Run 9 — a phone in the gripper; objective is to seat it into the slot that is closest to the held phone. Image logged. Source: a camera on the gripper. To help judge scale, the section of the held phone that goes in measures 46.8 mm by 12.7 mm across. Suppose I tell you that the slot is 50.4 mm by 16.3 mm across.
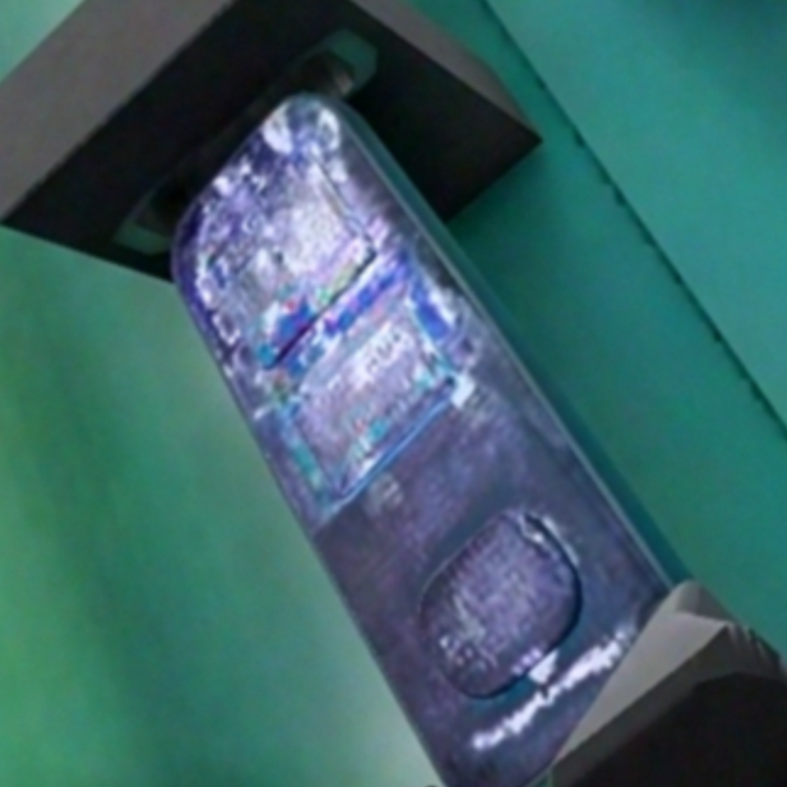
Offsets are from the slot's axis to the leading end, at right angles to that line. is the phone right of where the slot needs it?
no
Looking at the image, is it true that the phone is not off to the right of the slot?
Yes
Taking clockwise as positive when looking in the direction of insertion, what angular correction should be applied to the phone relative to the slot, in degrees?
7°
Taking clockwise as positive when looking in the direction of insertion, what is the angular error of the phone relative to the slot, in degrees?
-7°
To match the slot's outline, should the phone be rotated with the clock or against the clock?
with
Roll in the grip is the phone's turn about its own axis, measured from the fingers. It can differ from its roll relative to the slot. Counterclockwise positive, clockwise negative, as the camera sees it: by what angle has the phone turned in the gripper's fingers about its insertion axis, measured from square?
6°
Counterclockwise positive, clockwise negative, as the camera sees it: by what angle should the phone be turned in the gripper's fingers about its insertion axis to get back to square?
-6°
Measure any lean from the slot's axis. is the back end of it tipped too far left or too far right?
right
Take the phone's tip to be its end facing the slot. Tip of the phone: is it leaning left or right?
Left.
